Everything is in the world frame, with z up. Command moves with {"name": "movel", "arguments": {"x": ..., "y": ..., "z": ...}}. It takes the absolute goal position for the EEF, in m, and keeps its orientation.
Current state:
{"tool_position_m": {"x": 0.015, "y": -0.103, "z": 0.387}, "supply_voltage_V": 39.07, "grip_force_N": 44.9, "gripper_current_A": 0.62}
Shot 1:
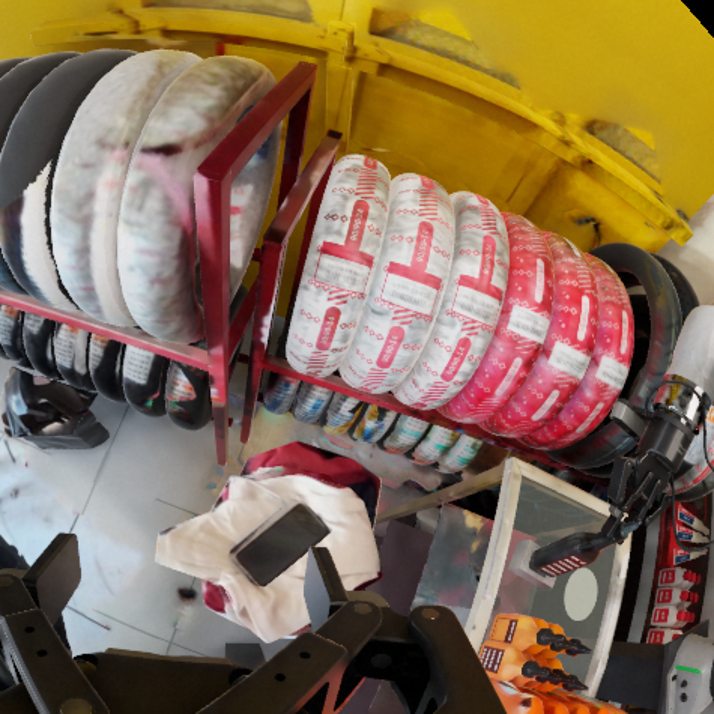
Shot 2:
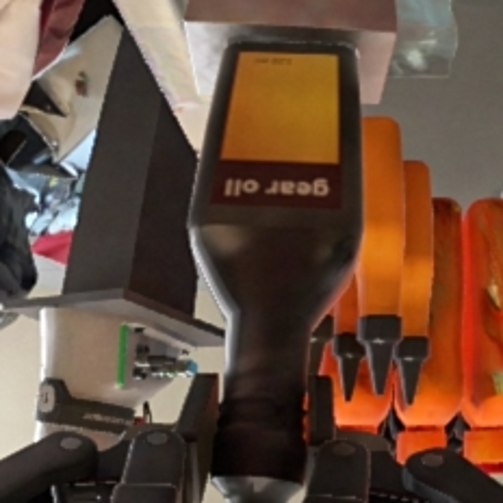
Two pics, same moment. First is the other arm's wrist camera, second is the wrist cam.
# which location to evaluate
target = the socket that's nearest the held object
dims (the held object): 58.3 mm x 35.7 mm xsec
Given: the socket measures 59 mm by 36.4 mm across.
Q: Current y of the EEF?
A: -0.103
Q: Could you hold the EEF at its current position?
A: {"name": "movel", "arguments": {"x": 0.015, "y": -0.103, "z": 0.387}}
